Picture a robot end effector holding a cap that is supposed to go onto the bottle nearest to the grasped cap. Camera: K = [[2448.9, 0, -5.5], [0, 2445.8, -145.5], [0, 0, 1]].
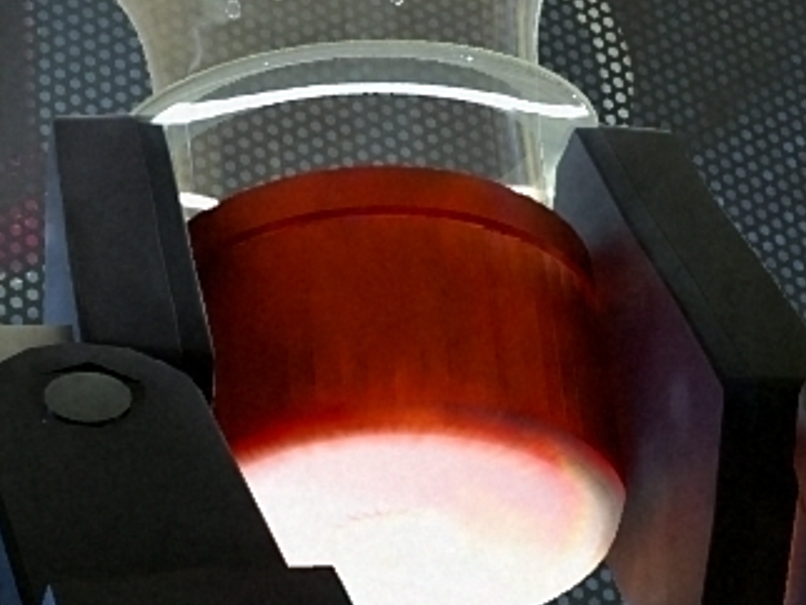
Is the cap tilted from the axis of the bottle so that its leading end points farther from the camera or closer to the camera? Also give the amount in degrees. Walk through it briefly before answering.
If it were straight, the cap would be seen about 69° from end-on
It's seen about 57° from end-on
Its tail end leans 69 - 57 = 12° closer to the camera, so its leading end points farther from the camera
So: 12 degrees farther
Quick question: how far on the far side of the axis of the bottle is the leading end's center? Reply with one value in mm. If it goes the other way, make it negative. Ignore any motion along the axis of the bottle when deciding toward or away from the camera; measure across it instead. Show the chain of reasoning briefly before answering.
Leading end at [364, 299], bottle at [352, 175]
Gap along the axis ≈ 8.9 mm
Pushed straight on, it lands at [352, 173]
Its miss has a component of 1.6 px closer to the camera
Scale that way ≈ 6.2 px/mm
Offset = 1.6 / 6.2 = 0.3 mm
So: -0.3
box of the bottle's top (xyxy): [104, 62, 602, 270]
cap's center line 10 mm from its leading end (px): [377, 437]
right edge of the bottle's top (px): [604, 156]
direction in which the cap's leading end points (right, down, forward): [0.02, -0.73, 0.68]
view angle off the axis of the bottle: 66 degrees
